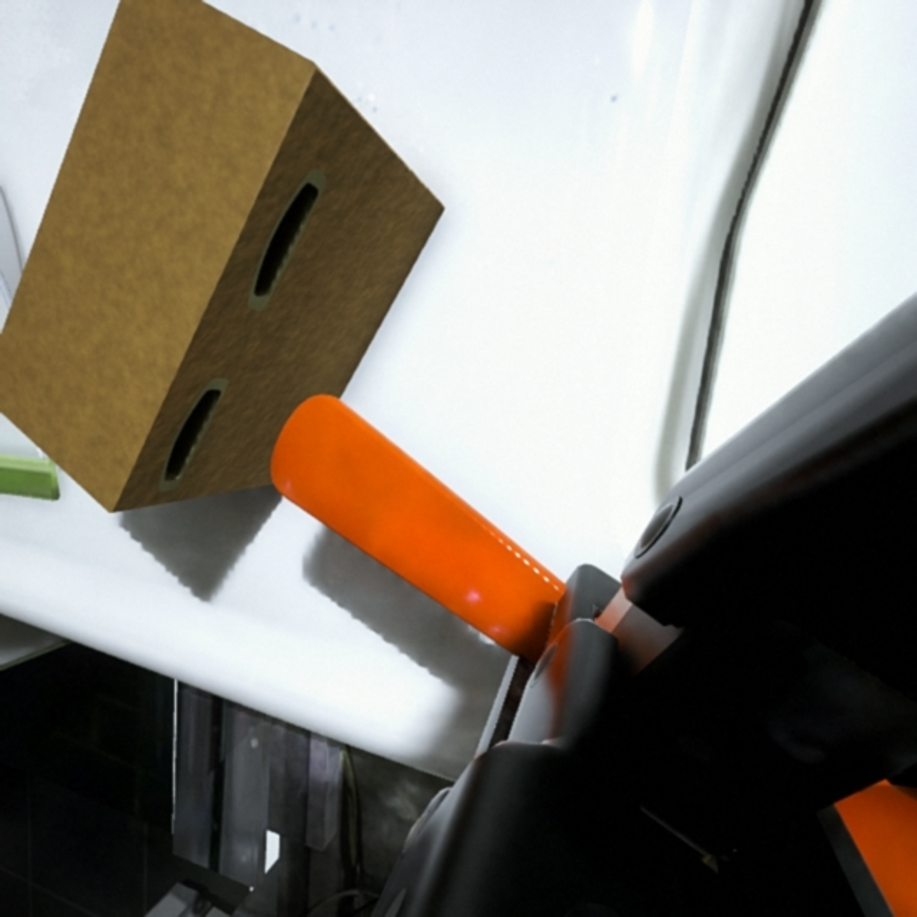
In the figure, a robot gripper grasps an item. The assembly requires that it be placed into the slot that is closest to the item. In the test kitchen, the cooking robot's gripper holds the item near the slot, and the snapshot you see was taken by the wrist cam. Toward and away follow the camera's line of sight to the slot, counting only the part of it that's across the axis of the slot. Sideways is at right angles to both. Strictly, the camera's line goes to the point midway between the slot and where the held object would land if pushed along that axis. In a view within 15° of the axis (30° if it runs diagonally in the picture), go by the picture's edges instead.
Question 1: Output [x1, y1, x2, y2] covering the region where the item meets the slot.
[30, 250, 560, 780]
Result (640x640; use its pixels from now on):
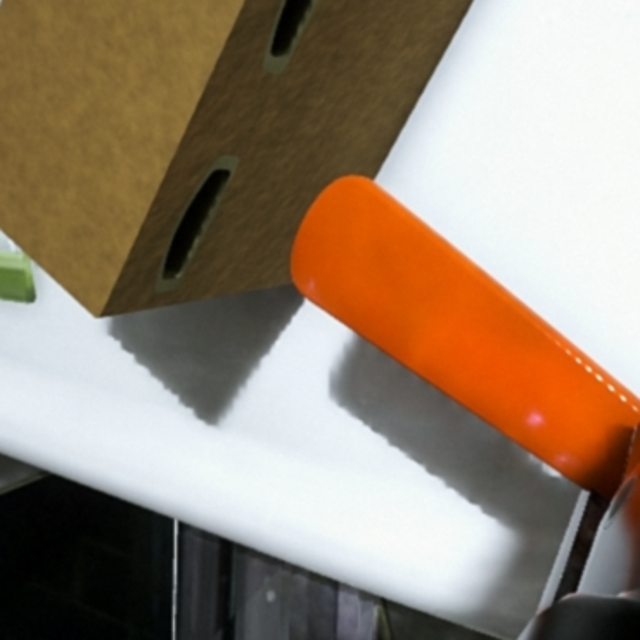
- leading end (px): [308, 218]
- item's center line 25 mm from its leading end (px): [425, 306]
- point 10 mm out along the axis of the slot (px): [231, 258]
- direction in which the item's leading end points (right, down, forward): [-0.80, -0.56, 0.21]
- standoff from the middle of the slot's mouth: 19.5 mm
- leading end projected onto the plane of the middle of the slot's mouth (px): [226, 155]
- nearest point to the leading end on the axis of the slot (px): [269, 290]
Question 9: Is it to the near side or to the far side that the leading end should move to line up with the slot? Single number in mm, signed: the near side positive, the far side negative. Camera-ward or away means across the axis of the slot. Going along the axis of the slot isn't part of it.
-6.7
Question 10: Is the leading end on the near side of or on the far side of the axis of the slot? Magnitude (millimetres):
6.7 mm to the near side
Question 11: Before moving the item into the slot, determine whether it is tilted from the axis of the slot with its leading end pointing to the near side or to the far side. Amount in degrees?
0°
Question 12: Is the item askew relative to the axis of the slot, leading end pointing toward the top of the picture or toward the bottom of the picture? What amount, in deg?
1° down
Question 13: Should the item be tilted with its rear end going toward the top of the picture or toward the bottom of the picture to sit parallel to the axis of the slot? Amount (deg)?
1° down
